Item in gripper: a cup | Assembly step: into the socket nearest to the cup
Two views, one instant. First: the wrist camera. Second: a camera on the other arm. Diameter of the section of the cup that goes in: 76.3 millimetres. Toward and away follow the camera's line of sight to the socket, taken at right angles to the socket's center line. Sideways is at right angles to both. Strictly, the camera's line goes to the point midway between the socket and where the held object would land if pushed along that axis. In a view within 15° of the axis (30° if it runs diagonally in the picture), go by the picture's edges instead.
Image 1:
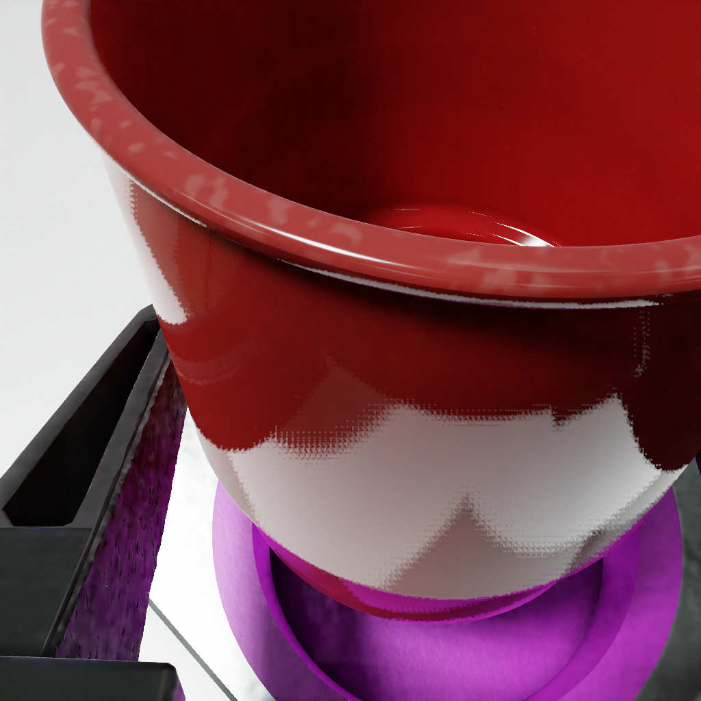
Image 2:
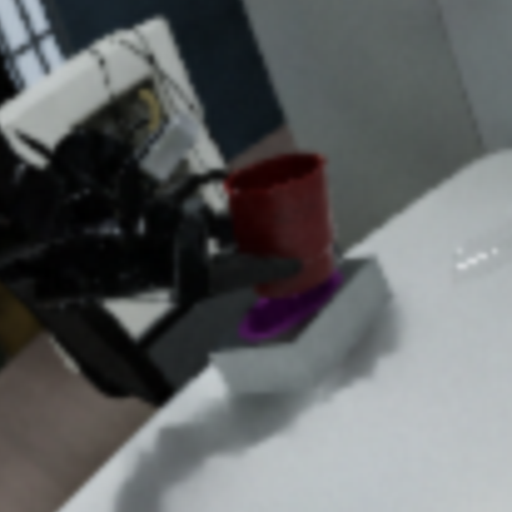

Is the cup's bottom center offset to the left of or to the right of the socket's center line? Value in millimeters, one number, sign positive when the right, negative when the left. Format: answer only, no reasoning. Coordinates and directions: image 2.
12

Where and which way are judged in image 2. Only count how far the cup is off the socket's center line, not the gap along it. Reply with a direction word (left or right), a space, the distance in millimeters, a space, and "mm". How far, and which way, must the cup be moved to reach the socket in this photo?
left 12 mm

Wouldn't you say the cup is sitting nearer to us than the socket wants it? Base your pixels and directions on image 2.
No

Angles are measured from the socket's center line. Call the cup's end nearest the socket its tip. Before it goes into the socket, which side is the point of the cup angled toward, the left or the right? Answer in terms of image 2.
It's angled toward the left.

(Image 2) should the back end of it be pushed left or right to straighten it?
left
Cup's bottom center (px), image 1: (420, 440)
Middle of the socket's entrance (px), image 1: (443, 515)
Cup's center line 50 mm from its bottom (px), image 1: (449, 251)
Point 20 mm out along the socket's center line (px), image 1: (452, 493)
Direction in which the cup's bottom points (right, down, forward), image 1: [0.00, 0.60, 0.80]
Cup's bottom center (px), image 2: (293, 277)
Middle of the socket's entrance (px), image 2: (289, 302)
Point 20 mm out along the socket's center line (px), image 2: (278, 281)
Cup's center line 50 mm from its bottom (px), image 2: (282, 218)
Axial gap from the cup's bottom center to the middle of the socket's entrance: 15 mm
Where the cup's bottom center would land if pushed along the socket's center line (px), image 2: (301, 293)
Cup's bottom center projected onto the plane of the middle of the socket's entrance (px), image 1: (416, 461)

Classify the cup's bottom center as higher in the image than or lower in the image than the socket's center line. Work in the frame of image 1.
Higher
